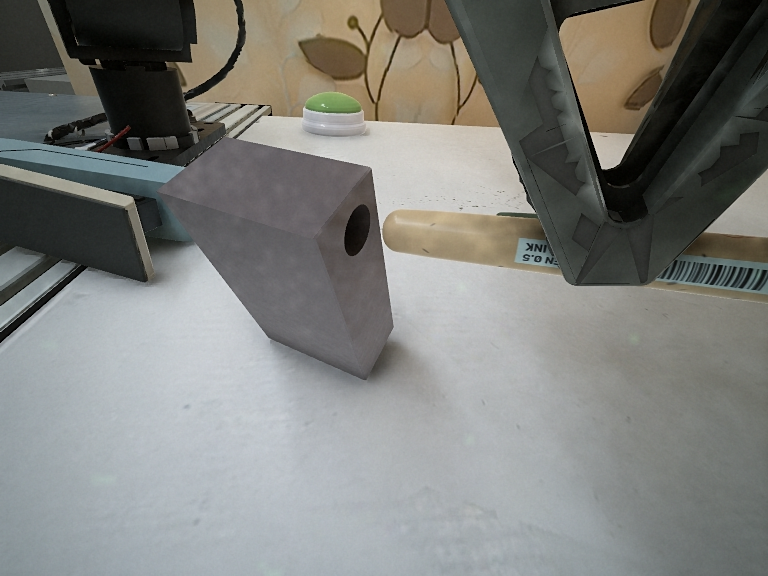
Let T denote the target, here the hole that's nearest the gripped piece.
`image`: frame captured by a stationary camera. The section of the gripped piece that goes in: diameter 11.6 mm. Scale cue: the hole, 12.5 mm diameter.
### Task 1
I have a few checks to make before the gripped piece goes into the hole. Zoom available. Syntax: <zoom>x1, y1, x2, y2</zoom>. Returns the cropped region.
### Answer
<zoom>250, 80, 530, 360</zoom>
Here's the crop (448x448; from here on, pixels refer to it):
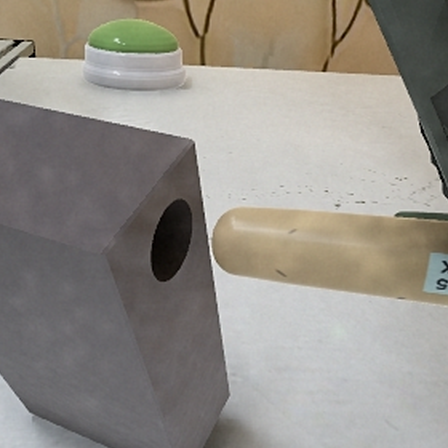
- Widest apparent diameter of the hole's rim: 85 px
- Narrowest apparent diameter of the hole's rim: 37 px
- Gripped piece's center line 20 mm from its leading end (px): [347, 253]
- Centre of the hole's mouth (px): [172, 241]
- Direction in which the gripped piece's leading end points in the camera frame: [-0.96, -0.15, 0.25]
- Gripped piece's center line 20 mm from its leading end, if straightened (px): [341, 273]
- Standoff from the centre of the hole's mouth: 4.3 mm
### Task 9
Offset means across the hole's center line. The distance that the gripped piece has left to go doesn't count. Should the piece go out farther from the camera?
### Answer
No
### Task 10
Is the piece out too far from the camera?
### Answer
Yes
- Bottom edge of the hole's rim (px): [162, 282]
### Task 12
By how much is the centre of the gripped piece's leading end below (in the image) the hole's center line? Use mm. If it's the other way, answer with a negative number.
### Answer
-2.0
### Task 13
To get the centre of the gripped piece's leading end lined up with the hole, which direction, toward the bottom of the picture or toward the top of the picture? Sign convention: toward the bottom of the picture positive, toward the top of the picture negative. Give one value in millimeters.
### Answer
2.0
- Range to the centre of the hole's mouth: 8.2 cm
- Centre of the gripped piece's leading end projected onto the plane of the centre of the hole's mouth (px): [189, 232]
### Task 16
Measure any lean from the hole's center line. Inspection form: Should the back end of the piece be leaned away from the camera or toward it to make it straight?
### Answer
The back end should be leaned 6° toward the camera.
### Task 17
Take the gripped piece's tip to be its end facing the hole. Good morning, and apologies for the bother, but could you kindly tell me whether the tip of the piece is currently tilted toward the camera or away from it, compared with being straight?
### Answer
Toward
